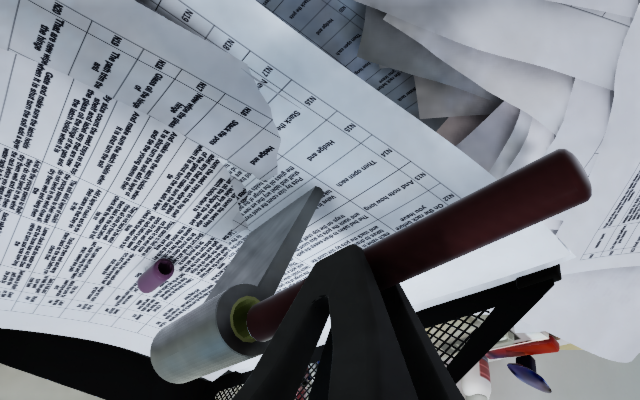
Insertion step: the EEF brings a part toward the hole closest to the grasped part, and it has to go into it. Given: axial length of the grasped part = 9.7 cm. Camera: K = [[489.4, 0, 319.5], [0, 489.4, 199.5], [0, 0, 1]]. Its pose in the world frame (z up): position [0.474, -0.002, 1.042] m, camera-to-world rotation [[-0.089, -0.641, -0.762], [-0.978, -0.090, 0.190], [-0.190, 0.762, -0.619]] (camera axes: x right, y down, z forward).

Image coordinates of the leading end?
(257, 324)

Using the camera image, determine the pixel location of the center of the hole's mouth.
(249, 318)

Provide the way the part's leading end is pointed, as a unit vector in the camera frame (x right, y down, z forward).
[-0.70, 0.44, 0.56]

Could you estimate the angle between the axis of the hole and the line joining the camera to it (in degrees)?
32.8

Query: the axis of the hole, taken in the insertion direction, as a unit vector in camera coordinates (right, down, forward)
[-0.60, 0.41, 0.69]

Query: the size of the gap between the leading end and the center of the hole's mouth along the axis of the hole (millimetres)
4

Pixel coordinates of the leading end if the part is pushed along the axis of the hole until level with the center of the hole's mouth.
(251, 327)

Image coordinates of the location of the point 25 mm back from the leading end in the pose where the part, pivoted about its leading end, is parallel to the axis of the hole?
(305, 301)

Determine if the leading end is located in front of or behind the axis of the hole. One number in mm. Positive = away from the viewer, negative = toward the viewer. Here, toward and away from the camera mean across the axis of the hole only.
-1

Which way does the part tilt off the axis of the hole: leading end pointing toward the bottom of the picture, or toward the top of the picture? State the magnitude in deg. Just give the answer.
0.4 deg down

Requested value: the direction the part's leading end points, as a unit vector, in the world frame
[-0.65, 0.75, 0.12]

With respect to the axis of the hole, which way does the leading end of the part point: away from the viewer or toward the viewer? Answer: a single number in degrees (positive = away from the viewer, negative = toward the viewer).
-9.3

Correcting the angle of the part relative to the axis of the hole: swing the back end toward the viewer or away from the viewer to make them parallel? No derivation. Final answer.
Toward

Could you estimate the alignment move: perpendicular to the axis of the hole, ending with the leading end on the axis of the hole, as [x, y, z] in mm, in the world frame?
[0.9, 1.0, -2.2]
